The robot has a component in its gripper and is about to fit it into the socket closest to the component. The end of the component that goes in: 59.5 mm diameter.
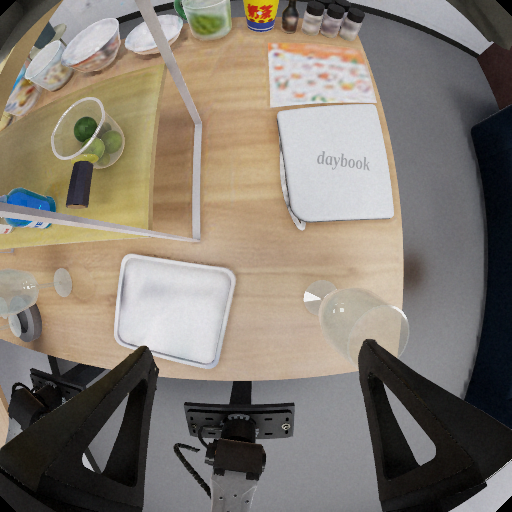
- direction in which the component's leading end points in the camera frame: [0.02, -0.02, 1.00]
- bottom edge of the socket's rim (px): x=24, y=333

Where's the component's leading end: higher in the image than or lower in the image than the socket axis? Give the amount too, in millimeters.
Can't tell exactly from this view: probably between 1.0 mm lower and 11.0 mm lower. A closer look or another angle would help.
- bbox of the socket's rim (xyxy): [13, 305, 28, 333]

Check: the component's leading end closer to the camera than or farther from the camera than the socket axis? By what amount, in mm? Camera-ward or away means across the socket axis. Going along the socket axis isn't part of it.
Unclear from this view: probably between 19.0 mm closer and 3.0 mm farther. A closer look or another angle would help.
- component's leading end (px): x=14, y=324
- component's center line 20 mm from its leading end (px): x=8, y=326

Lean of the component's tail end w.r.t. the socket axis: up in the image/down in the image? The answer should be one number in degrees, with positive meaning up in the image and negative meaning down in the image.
0.2
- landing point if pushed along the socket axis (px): x=21, y=321

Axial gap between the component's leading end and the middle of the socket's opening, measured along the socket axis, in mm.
Unclear from this far: about 0 to 35 mm. A closer look would settle it.
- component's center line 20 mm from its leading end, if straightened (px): x=8, y=326
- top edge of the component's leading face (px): x=10, y=311
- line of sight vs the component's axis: 61.1°
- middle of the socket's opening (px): x=20, y=319
